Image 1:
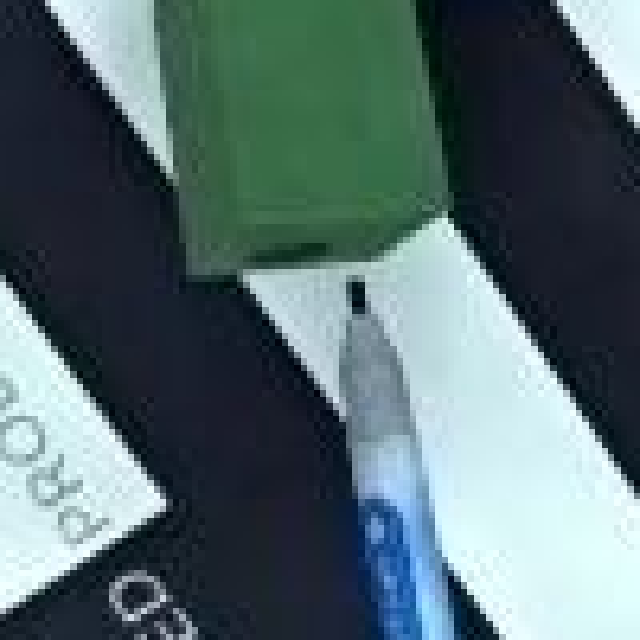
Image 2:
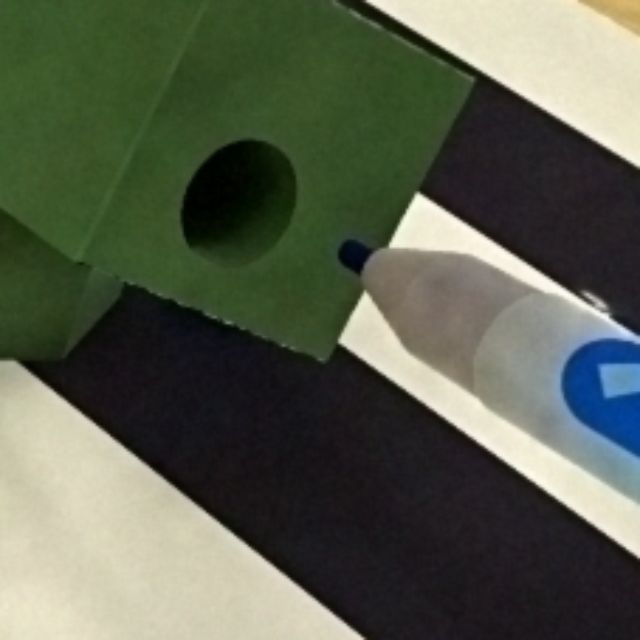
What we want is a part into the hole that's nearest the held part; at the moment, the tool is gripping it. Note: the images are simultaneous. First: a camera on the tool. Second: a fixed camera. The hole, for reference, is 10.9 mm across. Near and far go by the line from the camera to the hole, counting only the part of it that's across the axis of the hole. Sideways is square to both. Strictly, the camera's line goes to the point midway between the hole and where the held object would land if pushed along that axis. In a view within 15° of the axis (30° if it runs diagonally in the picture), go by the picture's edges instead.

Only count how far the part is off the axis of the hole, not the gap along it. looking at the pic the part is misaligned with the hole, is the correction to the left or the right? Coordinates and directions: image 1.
to the left
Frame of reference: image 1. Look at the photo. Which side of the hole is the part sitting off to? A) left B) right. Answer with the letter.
B
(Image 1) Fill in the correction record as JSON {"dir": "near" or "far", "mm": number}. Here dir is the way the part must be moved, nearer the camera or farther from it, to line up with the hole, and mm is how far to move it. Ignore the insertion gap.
{"dir": "near", "mm": 2.6}
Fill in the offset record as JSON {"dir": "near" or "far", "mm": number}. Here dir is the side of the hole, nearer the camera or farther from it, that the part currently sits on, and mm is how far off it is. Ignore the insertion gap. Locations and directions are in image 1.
{"dir": "far", "mm": 2.6}
